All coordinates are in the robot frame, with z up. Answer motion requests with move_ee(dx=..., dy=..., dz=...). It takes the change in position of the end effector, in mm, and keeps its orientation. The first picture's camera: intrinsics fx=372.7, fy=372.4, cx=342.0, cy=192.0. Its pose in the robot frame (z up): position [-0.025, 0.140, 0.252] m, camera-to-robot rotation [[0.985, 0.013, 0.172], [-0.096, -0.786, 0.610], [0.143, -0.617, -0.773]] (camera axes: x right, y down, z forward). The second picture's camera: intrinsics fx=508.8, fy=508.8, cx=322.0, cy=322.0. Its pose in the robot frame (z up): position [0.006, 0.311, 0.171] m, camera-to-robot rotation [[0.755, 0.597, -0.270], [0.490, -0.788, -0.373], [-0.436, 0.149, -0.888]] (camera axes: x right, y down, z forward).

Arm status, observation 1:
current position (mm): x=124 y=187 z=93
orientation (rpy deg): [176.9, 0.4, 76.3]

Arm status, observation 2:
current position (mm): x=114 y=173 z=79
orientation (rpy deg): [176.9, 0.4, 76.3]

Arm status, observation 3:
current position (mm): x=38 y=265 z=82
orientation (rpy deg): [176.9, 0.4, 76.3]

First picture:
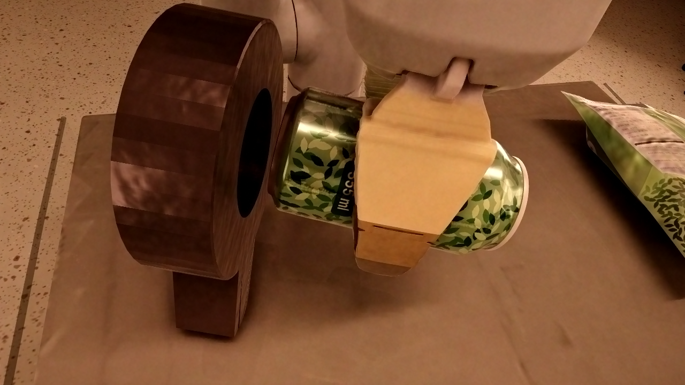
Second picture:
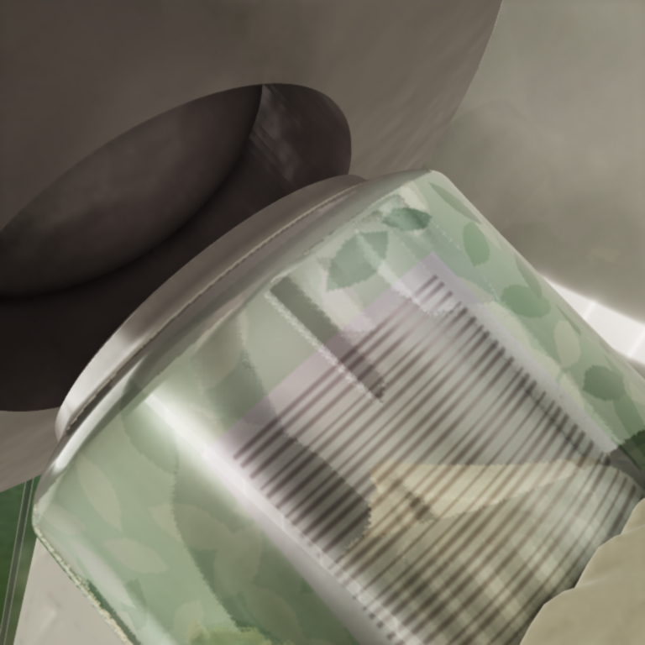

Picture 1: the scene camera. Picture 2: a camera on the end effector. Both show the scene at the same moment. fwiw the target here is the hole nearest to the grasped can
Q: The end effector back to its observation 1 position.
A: move_ee(dx=86, dy=-78, dz=11)

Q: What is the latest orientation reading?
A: [176.9, 0.4, 76.3]
